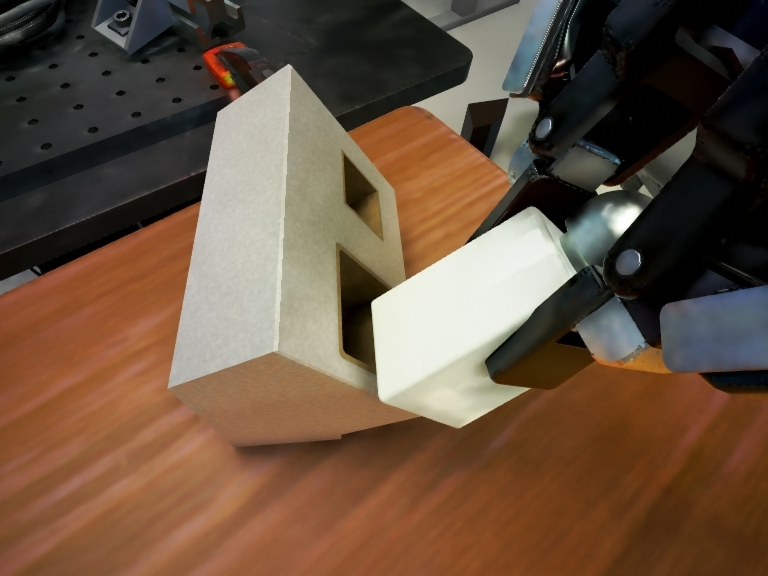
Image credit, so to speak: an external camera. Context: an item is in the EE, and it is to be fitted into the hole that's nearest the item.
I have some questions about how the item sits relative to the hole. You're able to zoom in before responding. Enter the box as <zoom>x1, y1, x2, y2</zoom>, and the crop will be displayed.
<zoom>250, 126, 700, 576</zoom>
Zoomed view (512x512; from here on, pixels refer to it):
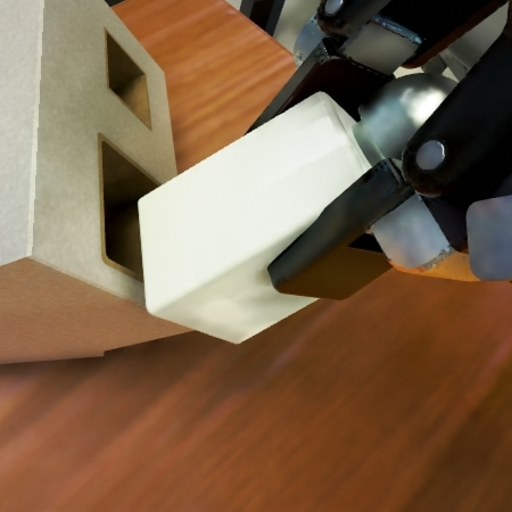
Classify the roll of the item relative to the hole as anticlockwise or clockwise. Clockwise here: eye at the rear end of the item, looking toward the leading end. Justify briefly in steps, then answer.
Across its leading end, its midline runs from (178, 221) to (194, 332)
Matched to the hole, that would run from (173, 218) to (200, 333)
So it's rolled about 7° clockwise
So: Clockwise
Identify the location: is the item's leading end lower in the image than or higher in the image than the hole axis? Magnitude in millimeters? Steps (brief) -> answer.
Leading end at (185, 271), hole at (139, 218)
Gap along the axis ≈ 9.3 mm
Pushed straight in, it lands at (157, 280)
Its miss has a component of 64.4 px toward the bottom of the picture
Scale that way ≈ 3.49 px/mm
Offset = 64.4 / 3.49 = 18.5 mm
So: 18.5 mm lower
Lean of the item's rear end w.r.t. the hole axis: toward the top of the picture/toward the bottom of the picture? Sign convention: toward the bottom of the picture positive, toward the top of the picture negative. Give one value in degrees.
-12
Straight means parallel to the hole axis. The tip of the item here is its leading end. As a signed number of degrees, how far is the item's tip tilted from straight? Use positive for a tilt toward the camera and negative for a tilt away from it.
-11°
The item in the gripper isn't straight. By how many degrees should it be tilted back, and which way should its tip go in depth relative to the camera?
11°, tip toward the camera
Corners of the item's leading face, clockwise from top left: (135, 198), (216, 240), (237, 346), (144, 314)
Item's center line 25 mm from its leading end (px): (257, 230)
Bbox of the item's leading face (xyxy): [135, 198, 237, 346]
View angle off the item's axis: 57°
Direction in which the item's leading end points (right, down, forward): [-0.69, 0.51, 0.52]
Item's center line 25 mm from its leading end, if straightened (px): (271, 247)
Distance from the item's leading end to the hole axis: 18.5 mm
